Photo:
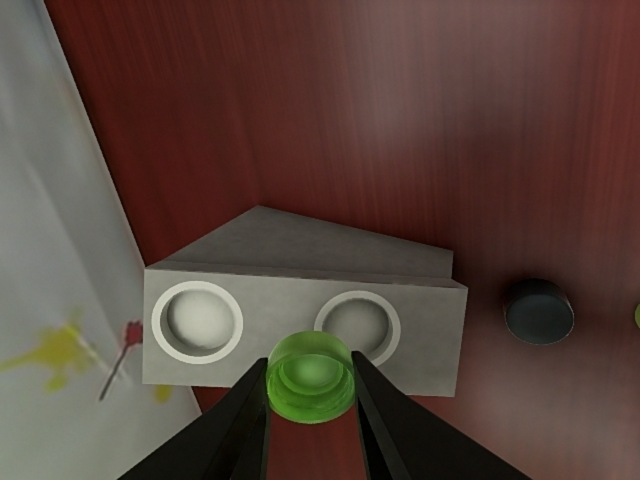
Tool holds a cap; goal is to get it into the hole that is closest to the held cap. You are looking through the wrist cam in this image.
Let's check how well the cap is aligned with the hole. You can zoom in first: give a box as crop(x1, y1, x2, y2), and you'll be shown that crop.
crop(240, 230, 490, 480)
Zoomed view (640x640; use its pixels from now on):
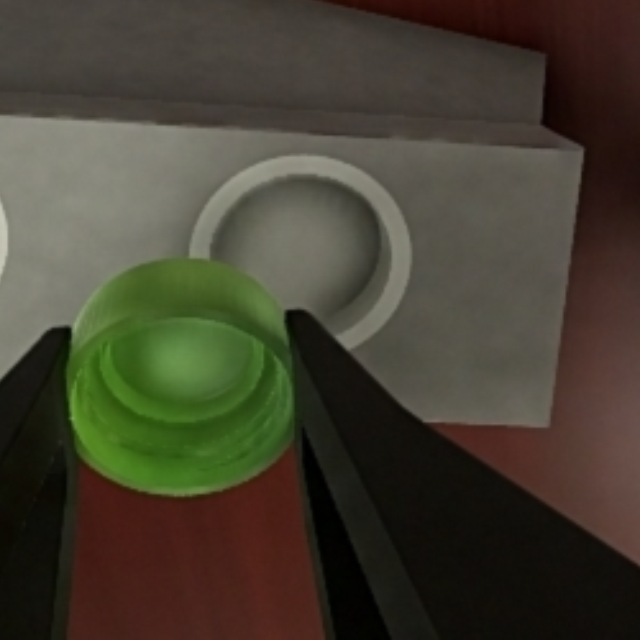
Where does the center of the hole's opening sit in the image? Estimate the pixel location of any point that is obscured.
(300, 259)
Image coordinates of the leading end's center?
(182, 340)
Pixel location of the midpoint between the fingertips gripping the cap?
(181, 354)
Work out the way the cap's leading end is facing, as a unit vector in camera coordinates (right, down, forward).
[-0.04, -0.33, 0.94]
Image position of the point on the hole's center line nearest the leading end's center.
(333, 338)
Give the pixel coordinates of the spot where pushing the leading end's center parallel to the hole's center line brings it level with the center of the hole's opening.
(177, 261)
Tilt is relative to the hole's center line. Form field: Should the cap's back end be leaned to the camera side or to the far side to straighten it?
The back end should be leaned 12° to the camera side.
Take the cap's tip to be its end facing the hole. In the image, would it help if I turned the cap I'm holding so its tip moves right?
No
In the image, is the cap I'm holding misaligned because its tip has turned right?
Yes
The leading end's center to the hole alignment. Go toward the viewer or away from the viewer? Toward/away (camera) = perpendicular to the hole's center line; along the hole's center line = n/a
Away
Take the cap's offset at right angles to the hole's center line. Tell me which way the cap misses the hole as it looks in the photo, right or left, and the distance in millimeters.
Left, 21.0 millimeters
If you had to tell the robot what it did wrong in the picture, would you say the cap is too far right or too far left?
I'd say it's too far left.
